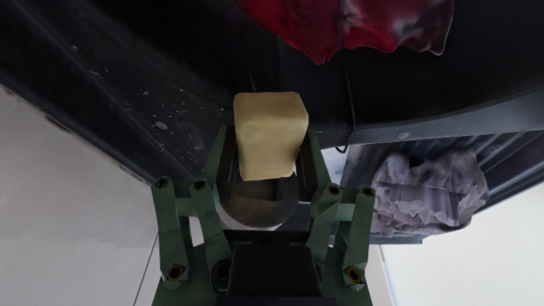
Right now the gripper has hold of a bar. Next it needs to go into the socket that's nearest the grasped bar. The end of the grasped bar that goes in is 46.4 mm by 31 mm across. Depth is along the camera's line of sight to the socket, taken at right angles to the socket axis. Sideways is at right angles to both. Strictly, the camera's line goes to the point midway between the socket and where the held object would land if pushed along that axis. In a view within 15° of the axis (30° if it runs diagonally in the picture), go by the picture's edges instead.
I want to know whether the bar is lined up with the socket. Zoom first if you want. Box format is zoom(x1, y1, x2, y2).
zoom(190, 70, 350, 230)
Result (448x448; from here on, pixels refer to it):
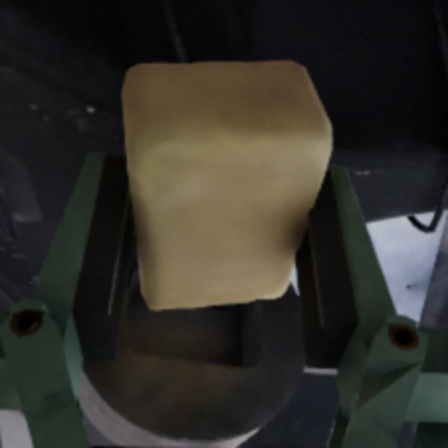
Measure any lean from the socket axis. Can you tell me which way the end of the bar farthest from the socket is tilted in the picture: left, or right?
Left
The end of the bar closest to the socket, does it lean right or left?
It leans right.
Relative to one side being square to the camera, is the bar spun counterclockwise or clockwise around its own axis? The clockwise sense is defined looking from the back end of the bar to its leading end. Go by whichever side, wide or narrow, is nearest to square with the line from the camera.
counterclockwise
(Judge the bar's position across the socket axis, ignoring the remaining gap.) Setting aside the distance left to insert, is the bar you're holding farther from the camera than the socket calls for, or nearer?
Farther
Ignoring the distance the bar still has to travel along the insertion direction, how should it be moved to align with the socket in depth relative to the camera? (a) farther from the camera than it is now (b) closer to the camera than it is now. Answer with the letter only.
b
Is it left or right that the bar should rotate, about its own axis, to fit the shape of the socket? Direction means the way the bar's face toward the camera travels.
left
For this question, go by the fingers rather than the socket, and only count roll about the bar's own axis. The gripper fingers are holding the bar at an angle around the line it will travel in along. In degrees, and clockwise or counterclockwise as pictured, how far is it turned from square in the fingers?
10 degrees, counterclockwise
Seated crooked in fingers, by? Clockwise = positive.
-10°
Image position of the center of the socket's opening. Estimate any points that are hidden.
[196, 316]
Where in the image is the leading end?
[210, 271]
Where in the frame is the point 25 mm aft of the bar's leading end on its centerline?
[215, 223]
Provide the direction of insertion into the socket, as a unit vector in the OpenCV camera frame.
[-0.29, 0.55, 0.79]
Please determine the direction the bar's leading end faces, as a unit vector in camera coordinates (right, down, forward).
[-0.09, 0.61, 0.79]
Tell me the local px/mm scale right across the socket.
2.9
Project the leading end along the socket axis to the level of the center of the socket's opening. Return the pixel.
[199, 292]
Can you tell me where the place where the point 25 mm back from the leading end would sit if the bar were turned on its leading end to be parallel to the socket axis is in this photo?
[233, 229]
